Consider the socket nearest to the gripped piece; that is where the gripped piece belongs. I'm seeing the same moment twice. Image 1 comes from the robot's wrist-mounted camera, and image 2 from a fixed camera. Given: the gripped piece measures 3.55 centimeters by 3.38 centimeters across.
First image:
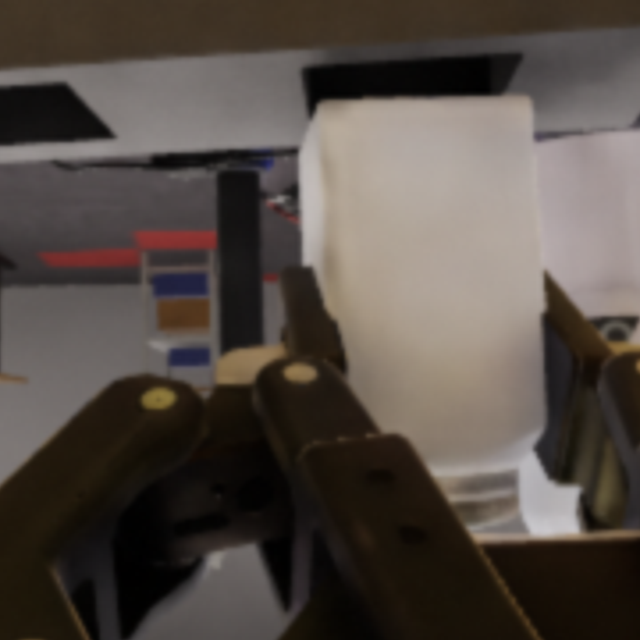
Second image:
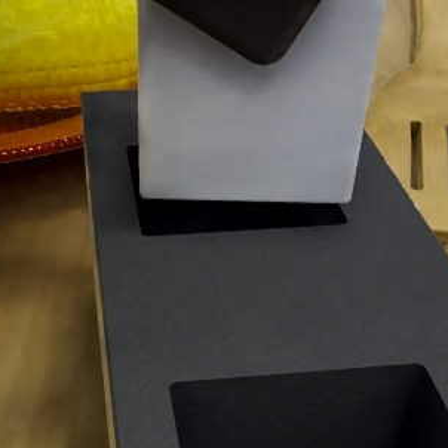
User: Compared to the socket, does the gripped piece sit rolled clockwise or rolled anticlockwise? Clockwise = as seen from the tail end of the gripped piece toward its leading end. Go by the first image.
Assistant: Clockwise

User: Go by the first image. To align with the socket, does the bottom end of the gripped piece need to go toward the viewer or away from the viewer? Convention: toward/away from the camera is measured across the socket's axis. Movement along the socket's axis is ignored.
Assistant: Toward

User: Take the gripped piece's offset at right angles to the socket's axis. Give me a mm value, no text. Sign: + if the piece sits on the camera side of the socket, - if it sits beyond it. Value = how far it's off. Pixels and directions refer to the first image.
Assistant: -2

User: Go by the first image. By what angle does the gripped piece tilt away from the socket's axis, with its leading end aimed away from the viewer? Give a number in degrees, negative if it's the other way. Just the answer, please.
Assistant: -1
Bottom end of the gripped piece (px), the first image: (403, 125)
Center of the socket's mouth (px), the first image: (405, 94)
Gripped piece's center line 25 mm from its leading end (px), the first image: (411, 267)
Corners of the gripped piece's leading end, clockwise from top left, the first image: (317, 98), (532, 93), (472, 147), (297, 152)
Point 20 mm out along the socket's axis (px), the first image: (410, 207)
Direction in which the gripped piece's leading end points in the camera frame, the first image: [-0.03, -0.99, 0.12]
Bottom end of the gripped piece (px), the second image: (241, 157)
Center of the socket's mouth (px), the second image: (229, 182)
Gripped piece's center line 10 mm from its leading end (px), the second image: (245, 102)
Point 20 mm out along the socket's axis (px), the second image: (235, 73)
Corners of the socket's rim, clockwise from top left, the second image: (125, 145), (303, 136), (349, 224), (141, 236)
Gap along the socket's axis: 5 mm
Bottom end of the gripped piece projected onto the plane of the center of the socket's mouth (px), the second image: (239, 182)
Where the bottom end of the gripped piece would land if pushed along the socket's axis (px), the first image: (401, 97)
